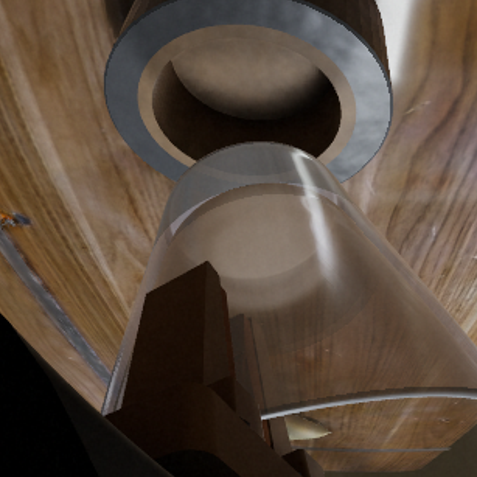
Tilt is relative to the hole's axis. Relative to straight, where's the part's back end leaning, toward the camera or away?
It's leaning toward the camera.
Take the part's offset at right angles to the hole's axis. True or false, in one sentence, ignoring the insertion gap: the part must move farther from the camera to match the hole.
False, it must not move farther from the camera.
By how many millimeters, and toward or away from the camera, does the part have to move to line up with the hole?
6.8 mm toward the camera.
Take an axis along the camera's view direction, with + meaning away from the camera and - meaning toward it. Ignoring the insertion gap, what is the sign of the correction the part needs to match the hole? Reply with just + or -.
-
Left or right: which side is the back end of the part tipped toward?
Right
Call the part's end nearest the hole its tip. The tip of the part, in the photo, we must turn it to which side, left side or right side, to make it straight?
right
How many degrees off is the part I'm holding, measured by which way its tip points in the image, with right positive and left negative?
-10°
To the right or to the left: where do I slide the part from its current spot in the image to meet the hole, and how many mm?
To the left, 7.9 mm
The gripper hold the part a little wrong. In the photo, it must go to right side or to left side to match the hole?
Left side
